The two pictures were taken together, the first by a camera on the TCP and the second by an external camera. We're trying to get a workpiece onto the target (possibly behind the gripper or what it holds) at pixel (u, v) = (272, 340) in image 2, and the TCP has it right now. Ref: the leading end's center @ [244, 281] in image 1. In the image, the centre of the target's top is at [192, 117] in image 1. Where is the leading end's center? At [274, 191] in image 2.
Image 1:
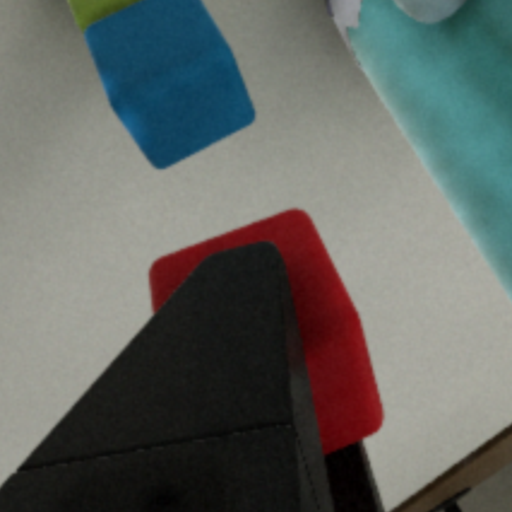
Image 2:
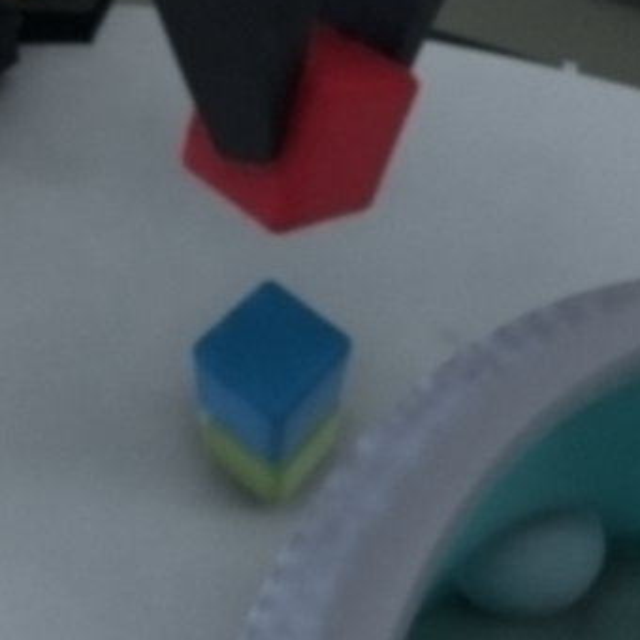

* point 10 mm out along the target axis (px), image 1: [210, 152]
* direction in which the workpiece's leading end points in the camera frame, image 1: [-0.25, -0.45, 0.86]
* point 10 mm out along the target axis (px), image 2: [274, 312]
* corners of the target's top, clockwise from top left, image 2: [189, 345], [270, 273], [355, 337], [278, 417]
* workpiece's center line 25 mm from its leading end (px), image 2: [321, 50]
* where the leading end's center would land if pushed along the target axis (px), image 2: [264, 322]
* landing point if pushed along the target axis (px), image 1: [170, 121]
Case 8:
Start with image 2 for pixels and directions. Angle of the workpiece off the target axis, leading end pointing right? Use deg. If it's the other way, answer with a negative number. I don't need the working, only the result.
-10
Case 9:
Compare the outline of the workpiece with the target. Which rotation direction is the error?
Clockwise
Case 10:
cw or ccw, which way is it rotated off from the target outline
cw
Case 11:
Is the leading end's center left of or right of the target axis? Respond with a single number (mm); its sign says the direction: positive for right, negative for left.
-2.1
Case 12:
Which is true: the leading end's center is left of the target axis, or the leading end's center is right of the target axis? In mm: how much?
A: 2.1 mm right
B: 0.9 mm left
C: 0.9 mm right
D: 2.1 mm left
D
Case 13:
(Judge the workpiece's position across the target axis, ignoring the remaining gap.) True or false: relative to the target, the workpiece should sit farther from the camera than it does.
False
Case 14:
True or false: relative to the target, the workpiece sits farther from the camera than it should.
True
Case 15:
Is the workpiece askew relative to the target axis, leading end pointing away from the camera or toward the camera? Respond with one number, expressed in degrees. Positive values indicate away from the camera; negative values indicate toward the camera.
-20
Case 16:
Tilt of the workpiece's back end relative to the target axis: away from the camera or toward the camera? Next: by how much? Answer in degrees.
away, 20°
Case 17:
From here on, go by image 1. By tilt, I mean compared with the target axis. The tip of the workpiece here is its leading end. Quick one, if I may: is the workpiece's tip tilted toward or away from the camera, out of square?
Away
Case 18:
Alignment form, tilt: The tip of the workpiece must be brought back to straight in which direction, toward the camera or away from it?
The tip must be brought back 21° toward the camera.
